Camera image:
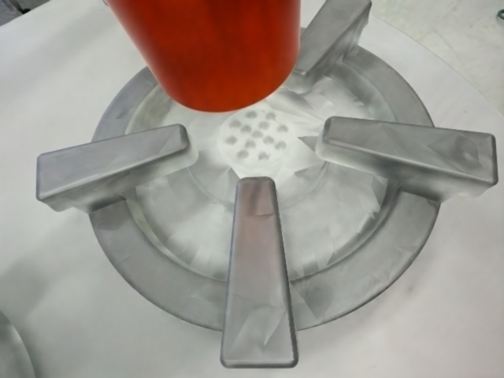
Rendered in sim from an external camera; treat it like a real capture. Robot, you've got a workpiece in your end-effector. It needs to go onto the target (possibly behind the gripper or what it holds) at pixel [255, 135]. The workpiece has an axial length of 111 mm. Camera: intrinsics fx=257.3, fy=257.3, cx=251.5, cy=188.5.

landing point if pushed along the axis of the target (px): (241, 138)

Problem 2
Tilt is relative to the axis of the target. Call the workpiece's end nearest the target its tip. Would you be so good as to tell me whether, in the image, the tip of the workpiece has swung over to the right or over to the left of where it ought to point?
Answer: It has swung 4° over to the right.

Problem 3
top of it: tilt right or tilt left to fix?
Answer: right

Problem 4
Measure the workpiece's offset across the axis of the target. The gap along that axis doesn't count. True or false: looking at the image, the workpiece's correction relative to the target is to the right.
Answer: True

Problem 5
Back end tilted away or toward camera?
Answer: toward

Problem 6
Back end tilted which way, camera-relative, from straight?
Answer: Toward the camera.
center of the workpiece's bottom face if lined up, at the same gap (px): (247, 50)
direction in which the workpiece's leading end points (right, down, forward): [0.14, 0.32, 0.94]
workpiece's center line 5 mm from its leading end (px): (221, 36)
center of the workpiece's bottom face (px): (226, 53)
